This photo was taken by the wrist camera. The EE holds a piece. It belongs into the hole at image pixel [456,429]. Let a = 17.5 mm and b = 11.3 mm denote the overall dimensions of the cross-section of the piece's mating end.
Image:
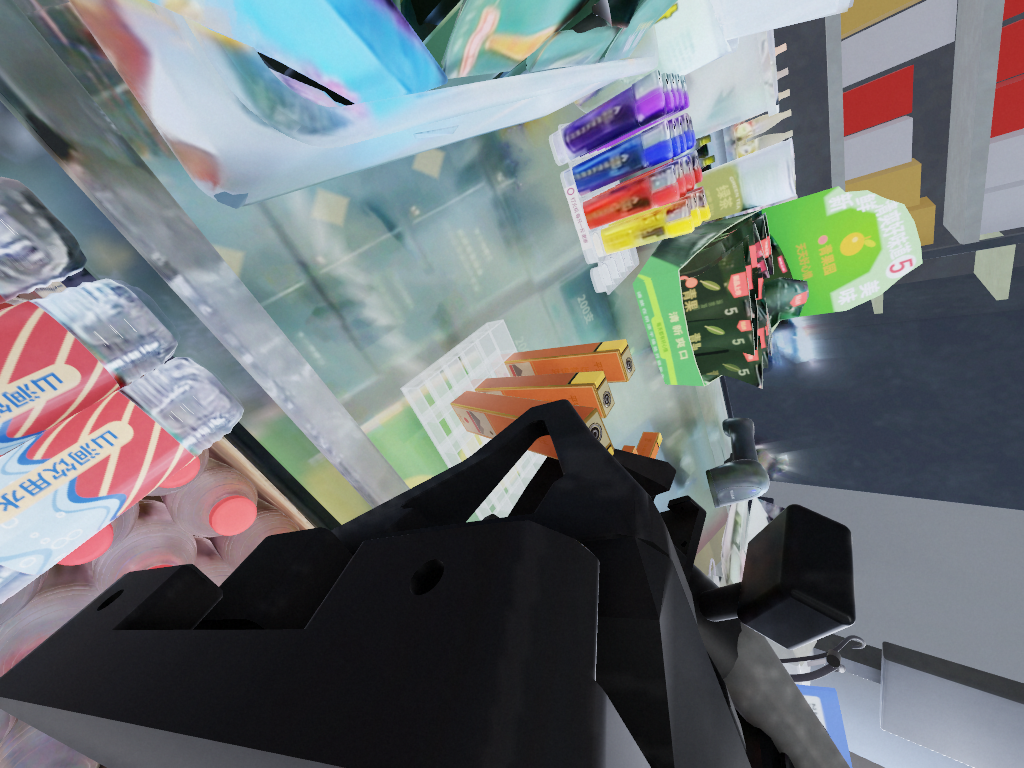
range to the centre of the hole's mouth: 18.6 cm
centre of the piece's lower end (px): [466, 410]
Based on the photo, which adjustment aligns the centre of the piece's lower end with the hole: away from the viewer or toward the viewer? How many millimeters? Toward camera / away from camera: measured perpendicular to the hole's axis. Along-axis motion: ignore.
toward, 1 mm
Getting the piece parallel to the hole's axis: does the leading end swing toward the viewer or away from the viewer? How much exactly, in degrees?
toward, 11 degrees
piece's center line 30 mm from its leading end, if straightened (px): [512, 412]
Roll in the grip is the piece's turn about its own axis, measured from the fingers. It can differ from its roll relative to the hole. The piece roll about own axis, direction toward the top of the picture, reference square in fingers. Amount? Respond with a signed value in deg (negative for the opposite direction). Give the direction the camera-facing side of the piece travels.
-1
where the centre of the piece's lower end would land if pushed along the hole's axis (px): [458, 410]
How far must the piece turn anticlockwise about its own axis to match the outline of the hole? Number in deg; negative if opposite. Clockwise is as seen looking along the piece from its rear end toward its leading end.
-1
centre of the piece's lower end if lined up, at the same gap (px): [464, 429]
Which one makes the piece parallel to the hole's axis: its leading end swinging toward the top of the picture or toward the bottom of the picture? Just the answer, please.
down
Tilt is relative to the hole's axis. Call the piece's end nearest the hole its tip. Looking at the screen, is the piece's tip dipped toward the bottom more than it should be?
No
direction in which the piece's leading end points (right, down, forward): [-0.60, -0.05, 0.80]
